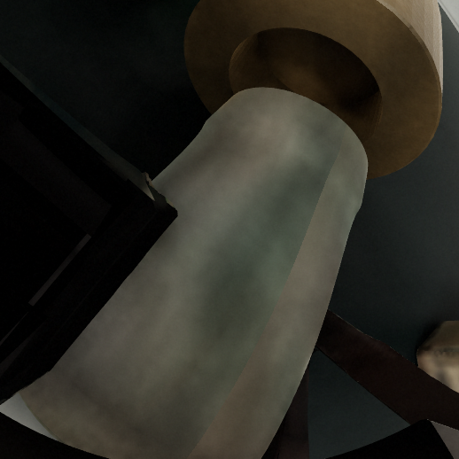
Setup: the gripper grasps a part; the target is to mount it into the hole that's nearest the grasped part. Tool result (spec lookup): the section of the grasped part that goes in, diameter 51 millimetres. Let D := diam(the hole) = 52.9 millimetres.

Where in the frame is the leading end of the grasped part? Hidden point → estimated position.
[292, 146]
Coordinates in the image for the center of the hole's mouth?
[302, 97]
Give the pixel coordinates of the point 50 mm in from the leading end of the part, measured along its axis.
[199, 301]
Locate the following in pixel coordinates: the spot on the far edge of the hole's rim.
[283, 141]
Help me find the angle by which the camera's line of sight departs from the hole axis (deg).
47°
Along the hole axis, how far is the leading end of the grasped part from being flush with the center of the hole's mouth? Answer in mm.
19.1 mm
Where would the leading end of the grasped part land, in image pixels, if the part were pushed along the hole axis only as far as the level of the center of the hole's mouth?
[312, 102]
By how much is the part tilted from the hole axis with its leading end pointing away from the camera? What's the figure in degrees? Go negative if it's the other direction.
-4
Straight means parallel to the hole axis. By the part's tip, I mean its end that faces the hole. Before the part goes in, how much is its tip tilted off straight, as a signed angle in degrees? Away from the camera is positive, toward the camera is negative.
-4°
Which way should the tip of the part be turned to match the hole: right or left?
Left
